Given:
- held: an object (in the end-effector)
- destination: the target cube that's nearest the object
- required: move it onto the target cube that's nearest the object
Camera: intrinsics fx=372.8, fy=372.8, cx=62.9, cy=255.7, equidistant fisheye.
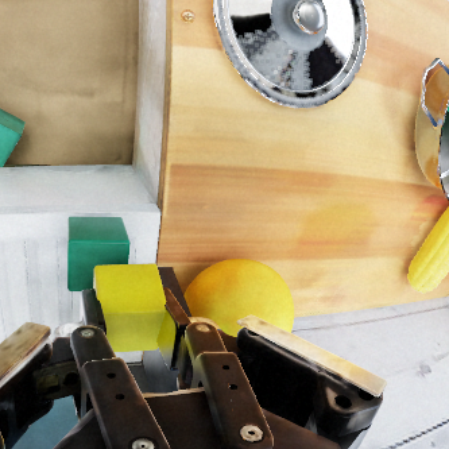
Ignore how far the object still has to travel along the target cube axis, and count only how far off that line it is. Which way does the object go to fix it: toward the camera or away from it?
Toward the camera, 8.7 mm.
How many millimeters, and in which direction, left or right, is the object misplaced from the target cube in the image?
10.4 mm, right
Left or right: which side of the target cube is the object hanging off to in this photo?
right
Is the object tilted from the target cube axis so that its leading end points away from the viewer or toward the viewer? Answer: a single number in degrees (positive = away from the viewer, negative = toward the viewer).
-10
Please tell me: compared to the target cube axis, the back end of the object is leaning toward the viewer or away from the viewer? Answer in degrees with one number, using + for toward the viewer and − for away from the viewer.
-10
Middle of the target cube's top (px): [98, 268]
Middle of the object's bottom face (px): [123, 285]
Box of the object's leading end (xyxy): [92, 261, 156, 306]
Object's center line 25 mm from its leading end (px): [129, 326]
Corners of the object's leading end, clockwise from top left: [94, 263], [156, 261], [148, 304], [92, 306]
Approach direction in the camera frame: [0.01, -0.52, 0.85]
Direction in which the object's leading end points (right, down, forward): [-0.01, -0.67, 0.75]
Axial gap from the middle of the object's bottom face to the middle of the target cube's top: 5.0 mm
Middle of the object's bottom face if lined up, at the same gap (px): [99, 274]
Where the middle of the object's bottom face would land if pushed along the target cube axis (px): [122, 279]
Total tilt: 10 deg
